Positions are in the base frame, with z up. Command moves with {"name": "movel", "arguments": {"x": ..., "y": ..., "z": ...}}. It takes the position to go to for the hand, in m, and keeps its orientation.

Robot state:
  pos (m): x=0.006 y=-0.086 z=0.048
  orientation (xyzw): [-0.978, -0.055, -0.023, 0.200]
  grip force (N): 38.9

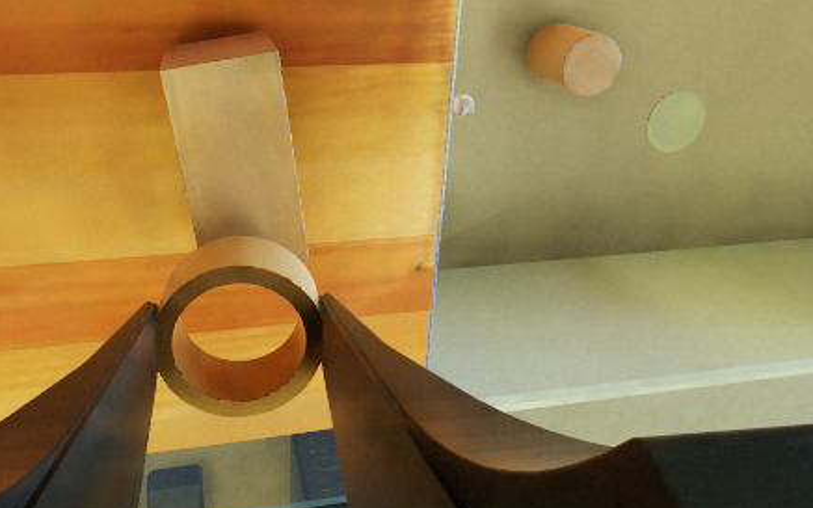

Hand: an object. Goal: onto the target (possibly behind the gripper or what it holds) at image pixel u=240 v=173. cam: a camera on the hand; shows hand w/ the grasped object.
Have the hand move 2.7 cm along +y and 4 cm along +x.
{"name": "movel", "arguments": {"x": 0.046, "y": -0.059, "z": 0.048}}
